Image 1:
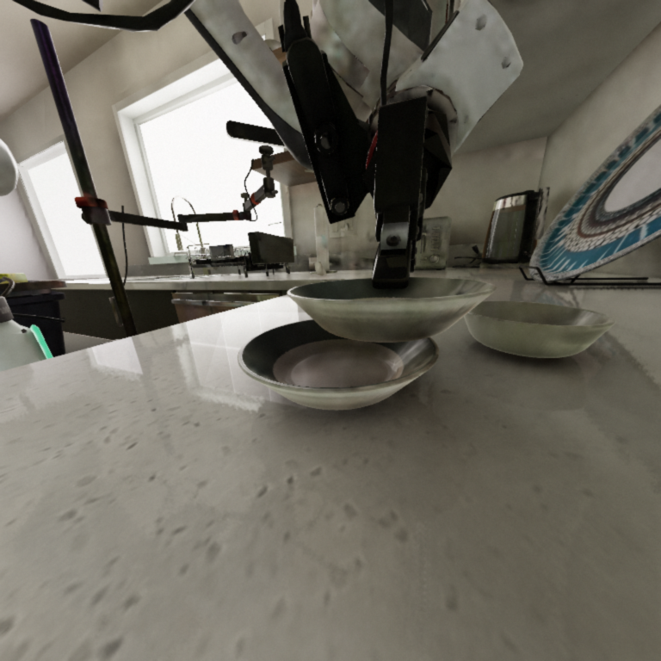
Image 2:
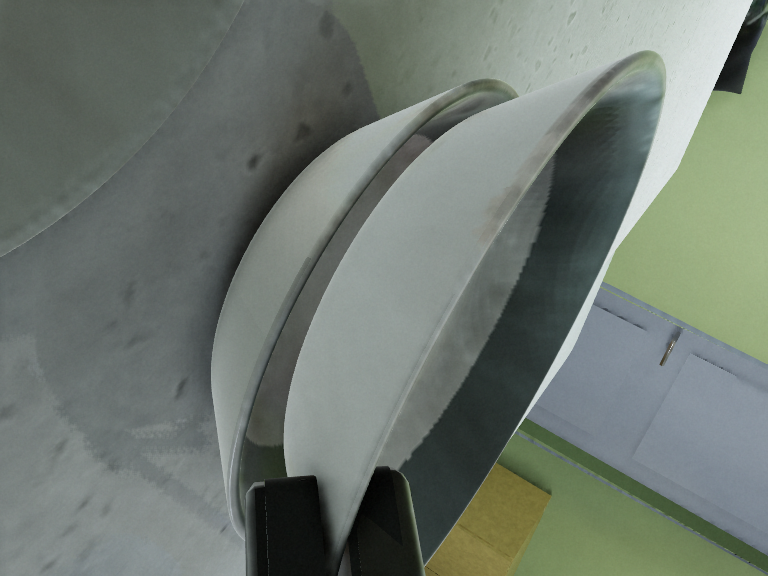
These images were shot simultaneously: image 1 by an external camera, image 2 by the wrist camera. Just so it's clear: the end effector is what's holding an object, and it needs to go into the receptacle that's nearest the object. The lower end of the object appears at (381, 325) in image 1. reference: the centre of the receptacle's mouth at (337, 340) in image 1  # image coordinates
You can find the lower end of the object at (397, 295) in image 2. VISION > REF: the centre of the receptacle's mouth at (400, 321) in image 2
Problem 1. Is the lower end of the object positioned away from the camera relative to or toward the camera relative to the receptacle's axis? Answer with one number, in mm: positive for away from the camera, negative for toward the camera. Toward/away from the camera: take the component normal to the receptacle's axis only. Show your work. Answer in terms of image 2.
Image 2: leading end at (397, 295), receptacle at (400, 321)
Image 1: leading end at (381, 325), receptacle at (337, 340)
Let g be the gap along the axis, d the offset away from image 2's camera, and s the offset downward in image 2
s ≈ -3.4 mm
In image 2 it looks -2.3 mm out along the axis: 0.95 g + 0.3 d = -2.3
In image 1 it looks 22.2 mm across the axis (right is positive): -0.92 d - 0.4 s = 22.2
Solving: g = 4.7 mm, d = -22.7 mm
So: -22.7

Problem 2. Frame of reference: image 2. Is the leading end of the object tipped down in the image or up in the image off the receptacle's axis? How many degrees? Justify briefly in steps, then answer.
Leading end at (397, 295)
20 mm back along its center line: (514, 359)
If it were straight, that would be at (514, 359)
The difference has a component of 0.4 px down in the image
At about 7.04 px/mm, that's 0.4 / 7.04 = 0.1 mm
Its rear end leans asin(0.1 / 20) = 0° that way
So: 0 degrees

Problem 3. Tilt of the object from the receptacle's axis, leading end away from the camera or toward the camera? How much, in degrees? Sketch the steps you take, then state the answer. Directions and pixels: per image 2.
If it were straight, the object would be seen about 71° from end-on
It's seen about 72° from end-on
Its rear end leans 72 - 71 = 1° away from the camera, so its leading end points toward the camera
So: toward, 1 degree

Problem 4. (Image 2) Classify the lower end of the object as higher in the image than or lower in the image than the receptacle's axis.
higher

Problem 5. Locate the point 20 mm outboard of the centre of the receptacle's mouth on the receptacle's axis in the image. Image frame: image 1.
(335, 298)

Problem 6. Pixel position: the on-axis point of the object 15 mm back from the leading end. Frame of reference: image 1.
(381, 295)

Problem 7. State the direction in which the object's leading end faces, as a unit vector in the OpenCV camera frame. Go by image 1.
[0.05, 0.96, 0.29]

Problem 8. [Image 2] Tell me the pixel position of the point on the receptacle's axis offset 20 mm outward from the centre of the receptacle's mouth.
(498, 375)

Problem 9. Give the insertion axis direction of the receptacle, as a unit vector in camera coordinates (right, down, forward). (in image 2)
[-0.83, -0.45, 0.34]

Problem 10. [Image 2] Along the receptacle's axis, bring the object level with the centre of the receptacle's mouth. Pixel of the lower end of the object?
(370, 281)

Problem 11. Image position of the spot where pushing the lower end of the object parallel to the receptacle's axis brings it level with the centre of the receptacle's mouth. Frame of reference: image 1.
(381, 334)

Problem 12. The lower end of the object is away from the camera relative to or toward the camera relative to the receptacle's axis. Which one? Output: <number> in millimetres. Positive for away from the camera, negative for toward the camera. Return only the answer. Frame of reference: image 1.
+8.2

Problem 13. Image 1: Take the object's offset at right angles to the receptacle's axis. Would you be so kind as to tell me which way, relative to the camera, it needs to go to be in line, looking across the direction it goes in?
Toward the camera
